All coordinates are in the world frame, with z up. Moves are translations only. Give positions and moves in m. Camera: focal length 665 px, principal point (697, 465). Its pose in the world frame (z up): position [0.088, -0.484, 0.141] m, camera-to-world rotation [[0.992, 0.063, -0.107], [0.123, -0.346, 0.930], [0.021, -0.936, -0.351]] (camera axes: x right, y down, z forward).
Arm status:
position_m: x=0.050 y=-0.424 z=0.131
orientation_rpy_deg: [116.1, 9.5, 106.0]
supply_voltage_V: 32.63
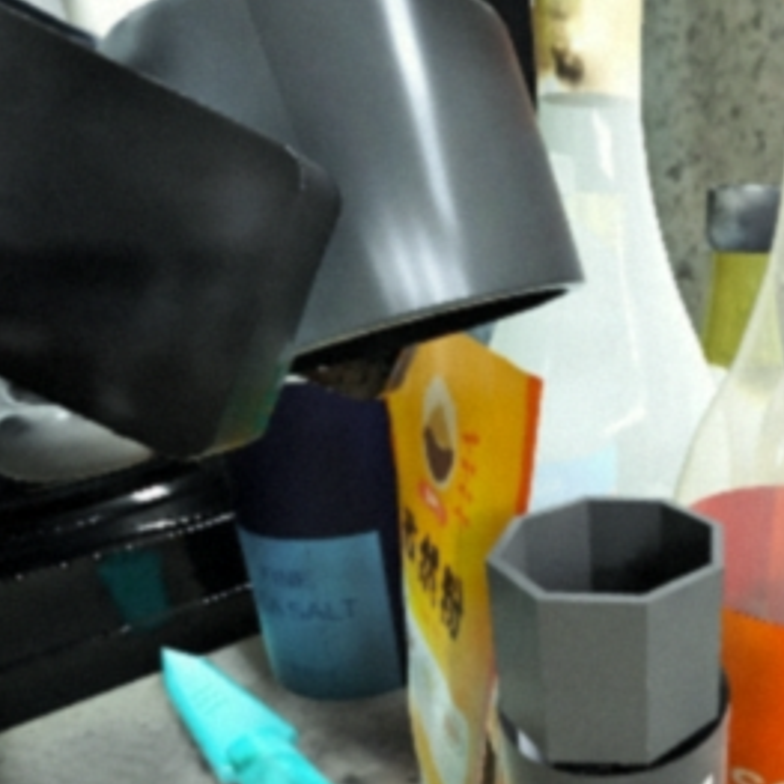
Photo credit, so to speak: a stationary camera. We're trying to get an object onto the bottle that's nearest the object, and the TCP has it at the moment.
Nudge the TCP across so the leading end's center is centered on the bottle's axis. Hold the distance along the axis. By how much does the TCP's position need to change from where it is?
x=0.016 y=0.008 z=0.000
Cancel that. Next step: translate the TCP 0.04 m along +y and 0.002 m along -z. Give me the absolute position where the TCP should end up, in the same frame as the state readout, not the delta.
x=0.050 y=-0.384 z=0.129
